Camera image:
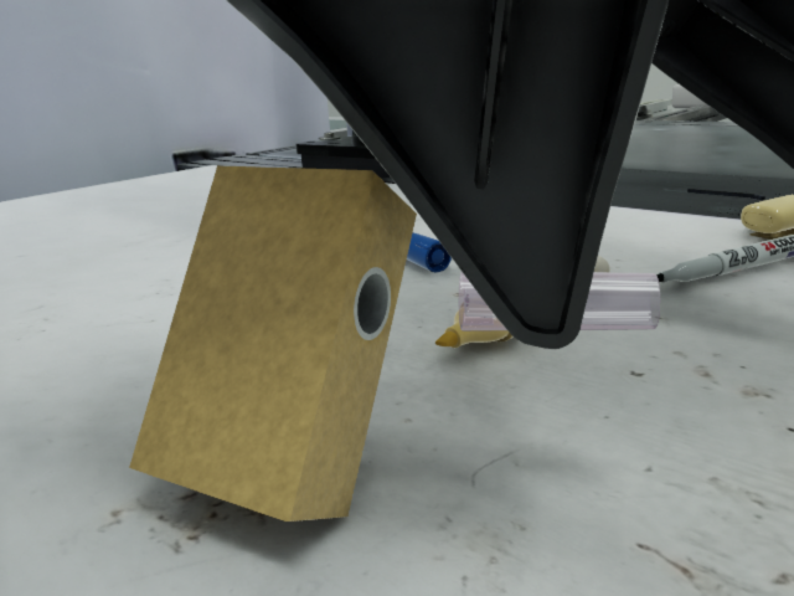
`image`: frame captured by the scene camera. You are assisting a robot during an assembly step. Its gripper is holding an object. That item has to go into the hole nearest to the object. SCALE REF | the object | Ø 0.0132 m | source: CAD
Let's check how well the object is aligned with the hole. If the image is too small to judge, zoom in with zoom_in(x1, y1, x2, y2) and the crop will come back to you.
zoom_in(270, 80, 710, 520)
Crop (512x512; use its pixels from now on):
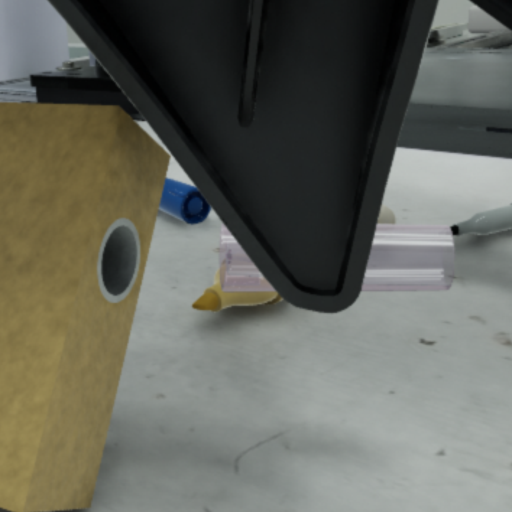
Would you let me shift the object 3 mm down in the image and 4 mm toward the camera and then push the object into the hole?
No. Swing the object's rear end 7 degrees down in the image and 16 degrees toward the camera, pivoting on its leading end. Then make that move, and slide it straight in.
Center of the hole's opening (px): (119, 260)
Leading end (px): (222, 257)
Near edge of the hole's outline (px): (102, 258)
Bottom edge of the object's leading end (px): (222, 292)
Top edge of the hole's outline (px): (124, 225)
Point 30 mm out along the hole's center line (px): (266, 280)
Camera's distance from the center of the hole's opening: 14.6 cm
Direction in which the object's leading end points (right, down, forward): [-0.98, 0.00, 0.19]
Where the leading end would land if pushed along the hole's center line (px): (130, 245)
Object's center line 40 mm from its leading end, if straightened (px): (449, 285)
